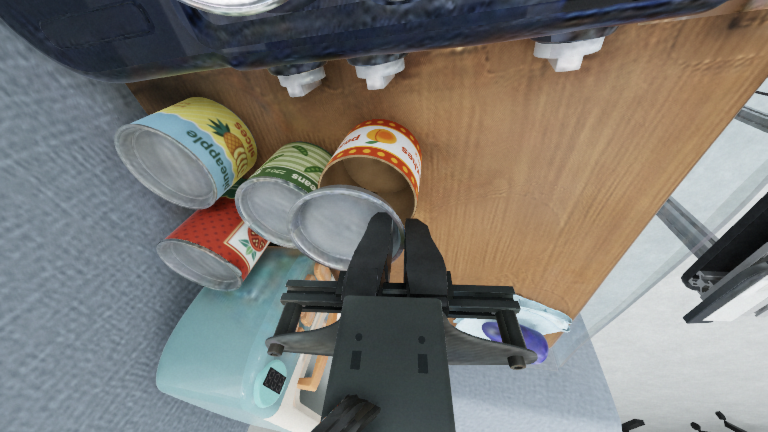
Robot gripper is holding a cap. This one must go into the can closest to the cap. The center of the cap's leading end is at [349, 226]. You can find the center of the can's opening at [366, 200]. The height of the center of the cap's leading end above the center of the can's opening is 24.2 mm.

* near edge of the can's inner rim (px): [382, 160]
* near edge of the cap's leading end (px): [363, 187]
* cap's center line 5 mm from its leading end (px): [347, 232]
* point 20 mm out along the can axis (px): [359, 220]
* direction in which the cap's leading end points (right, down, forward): [0.09, -0.68, 0.73]
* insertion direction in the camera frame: [0.17, -0.66, 0.73]
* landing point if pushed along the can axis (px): [359, 200]

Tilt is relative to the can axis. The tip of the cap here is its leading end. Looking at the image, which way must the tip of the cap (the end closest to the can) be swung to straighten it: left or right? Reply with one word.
right

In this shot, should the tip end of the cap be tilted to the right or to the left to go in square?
It should be tilted to the right.

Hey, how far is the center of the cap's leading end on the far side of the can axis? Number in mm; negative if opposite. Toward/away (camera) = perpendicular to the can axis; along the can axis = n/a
2.9
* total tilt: 5°
